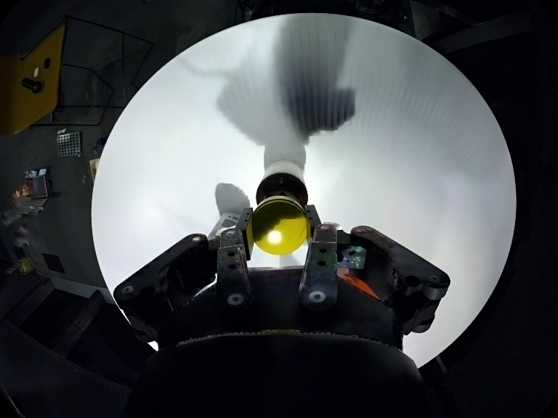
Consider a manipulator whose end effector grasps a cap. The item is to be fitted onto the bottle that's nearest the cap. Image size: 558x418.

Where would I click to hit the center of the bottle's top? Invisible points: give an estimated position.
(280, 208)
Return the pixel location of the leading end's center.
(279, 222)
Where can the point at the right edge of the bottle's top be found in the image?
(299, 210)
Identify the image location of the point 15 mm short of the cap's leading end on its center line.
(279, 230)
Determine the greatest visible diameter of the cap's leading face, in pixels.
55 px
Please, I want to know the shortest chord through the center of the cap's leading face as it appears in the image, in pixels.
51 px
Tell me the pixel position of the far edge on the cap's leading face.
(276, 247)
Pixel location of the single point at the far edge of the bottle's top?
(279, 225)
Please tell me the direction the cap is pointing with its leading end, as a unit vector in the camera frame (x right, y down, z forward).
[-0.01, -0.28, 0.96]
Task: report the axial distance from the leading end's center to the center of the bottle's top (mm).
29 mm
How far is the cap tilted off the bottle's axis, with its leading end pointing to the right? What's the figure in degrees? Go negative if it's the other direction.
-2
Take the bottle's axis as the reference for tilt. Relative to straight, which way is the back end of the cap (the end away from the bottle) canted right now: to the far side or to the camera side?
Camera side
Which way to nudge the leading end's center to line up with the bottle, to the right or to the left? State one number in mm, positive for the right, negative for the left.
0
